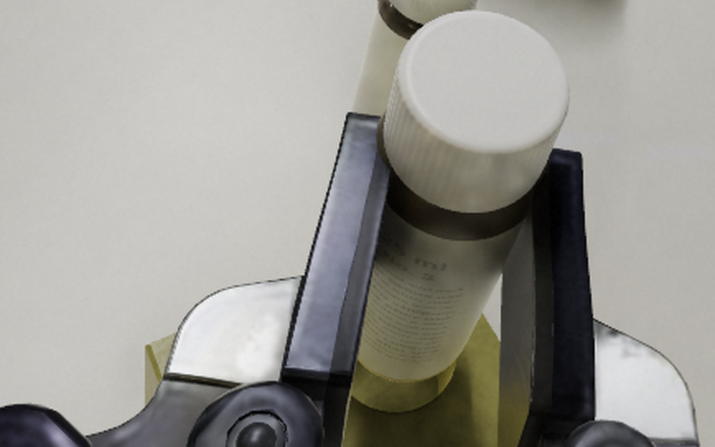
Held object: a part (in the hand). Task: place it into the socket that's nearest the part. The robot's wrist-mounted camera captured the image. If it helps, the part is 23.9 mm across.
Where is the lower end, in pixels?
(406, 318)

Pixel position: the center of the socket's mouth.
(394, 344)

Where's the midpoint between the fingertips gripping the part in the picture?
(452, 176)

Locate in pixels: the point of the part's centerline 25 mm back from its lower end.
(424, 262)

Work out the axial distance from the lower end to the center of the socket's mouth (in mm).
9.6

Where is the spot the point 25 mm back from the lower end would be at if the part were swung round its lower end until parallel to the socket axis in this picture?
(435, 246)

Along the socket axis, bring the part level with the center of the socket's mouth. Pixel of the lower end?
(396, 342)

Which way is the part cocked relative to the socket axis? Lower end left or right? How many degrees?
1° right

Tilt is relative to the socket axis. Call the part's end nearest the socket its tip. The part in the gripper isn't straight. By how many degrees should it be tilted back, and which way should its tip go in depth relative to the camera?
8°, tip toward the camera

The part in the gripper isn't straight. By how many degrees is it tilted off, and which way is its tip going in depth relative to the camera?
8°, tip away from the camera
